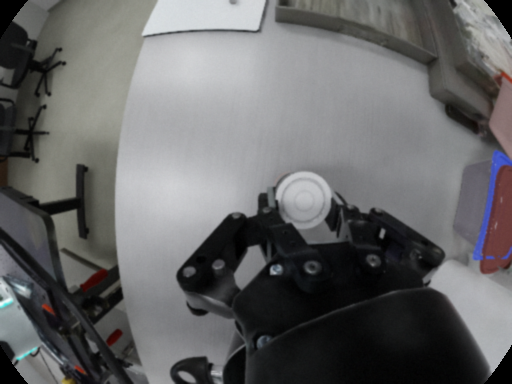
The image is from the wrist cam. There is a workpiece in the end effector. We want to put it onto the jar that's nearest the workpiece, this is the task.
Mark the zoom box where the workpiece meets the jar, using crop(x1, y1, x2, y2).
crop(250, 160, 350, 260)
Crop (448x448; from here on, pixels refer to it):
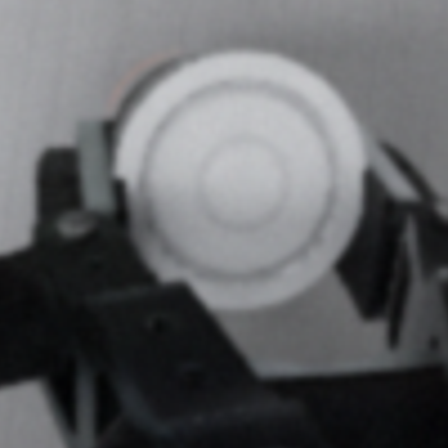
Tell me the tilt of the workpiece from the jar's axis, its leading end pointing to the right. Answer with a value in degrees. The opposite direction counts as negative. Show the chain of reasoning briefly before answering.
Leading end at (227, 170)
10 mm back along its center line: (240, 180)
If it were straight, that would be at (237, 178)
The difference has a component of 3.2 px to the right
At about 6.25 px/mm, that's 3.2 / 6.25 = 0.5 mm
Its tail end leans asin(0.5 / 10) = 3° that way, so its leading end points to the left
Answer: -3
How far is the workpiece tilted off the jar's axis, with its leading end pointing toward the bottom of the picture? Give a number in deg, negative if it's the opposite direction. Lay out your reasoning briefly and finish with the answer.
Leading end at (227, 170)
10 mm back along its center line: (240, 180)
If it were straight, that would be at (237, 178)
The difference has a component of 2.4 px toward the bottom of the picture
At about 6.33 px/mm, that's 2.4 / 6.33 = 0.4 mm
Its tail end leans asin(0.4 / 10) = 2° that way, so its leading end points toward the top of the picture
Answer: -2
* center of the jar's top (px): (219, 164)
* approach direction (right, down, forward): [0.07, -0.10, 0.99]
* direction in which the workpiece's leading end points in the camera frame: [0.02, -0.14, 0.99]
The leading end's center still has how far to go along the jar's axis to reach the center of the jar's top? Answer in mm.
Unclear from nearly end-on: roughly 6 to 24 mm. A side view would help.
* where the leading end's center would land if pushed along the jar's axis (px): (219, 163)
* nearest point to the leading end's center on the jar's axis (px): (226, 171)
